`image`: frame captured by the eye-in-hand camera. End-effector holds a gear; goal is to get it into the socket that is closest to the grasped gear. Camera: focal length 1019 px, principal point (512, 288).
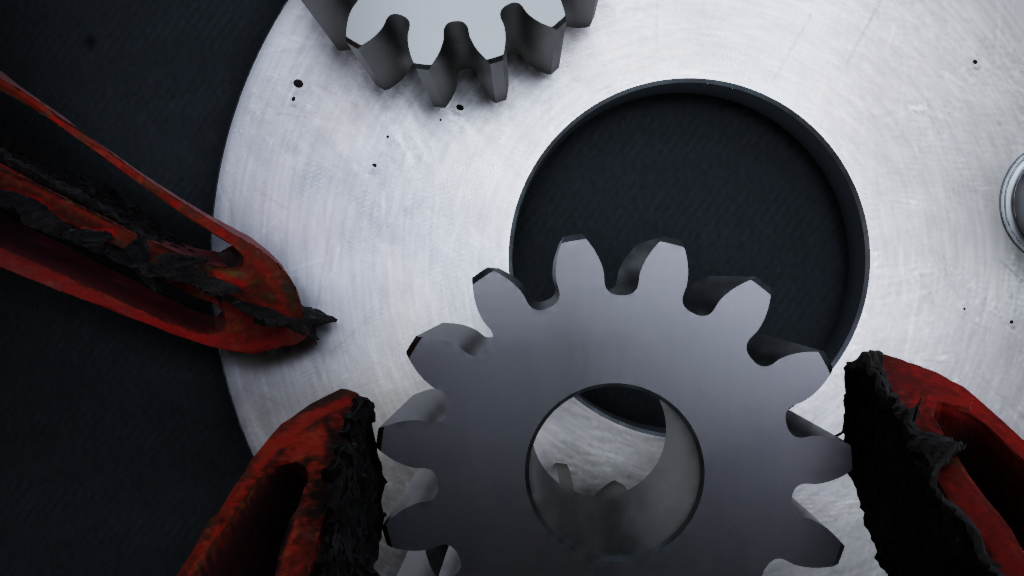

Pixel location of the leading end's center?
(598, 428)
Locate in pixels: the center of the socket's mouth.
(688, 258)
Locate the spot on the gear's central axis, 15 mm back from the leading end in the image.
(606, 452)
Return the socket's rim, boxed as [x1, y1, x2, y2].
[514, 83, 864, 433]
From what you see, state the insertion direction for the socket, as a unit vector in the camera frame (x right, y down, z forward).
[0.01, 0.01, 1.00]
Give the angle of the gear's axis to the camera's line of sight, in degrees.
9
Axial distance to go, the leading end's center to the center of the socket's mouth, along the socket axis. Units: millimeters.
Can't tell exactly from nearly end-on: probably 21 to 37 mm. A side view would help.
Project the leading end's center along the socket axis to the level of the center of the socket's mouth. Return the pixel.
(582, 401)
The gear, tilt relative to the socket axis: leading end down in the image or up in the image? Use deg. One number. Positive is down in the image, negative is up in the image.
-1
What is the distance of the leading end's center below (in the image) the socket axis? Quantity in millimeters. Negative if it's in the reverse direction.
20.4
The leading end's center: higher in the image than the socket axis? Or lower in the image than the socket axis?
lower
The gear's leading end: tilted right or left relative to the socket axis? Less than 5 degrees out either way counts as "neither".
neither
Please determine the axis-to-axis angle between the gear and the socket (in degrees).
2
